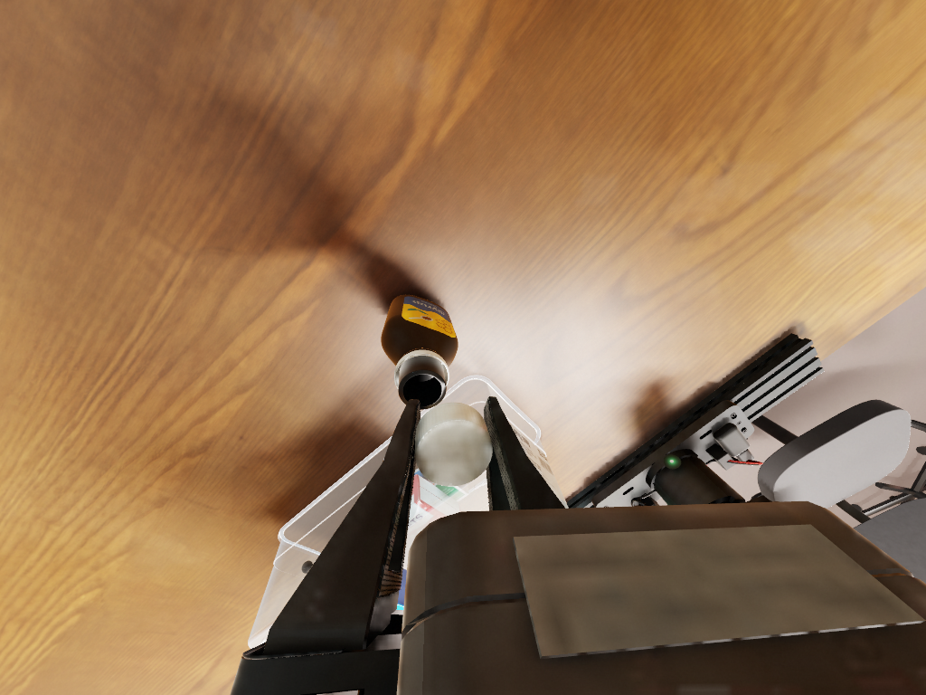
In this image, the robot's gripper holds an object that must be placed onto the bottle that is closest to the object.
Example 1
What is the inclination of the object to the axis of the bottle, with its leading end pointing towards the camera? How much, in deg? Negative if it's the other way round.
-10.8

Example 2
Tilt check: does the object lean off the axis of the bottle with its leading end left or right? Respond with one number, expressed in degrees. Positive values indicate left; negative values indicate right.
-0.4

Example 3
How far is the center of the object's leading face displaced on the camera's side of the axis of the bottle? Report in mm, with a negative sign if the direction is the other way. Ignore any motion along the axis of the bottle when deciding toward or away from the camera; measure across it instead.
-3.0
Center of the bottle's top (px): (422, 390)
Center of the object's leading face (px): (451, 434)
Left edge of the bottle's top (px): (397, 393)
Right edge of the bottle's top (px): (447, 388)
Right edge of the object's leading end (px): (486, 430)
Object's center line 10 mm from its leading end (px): (453, 448)
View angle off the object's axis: 32.5 degrees
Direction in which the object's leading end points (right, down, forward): [-0.13, -0.26, 0.96]
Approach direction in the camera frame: [-0.15, -0.44, 0.89]
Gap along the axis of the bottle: 30.8 mm
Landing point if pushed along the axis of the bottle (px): (444, 393)
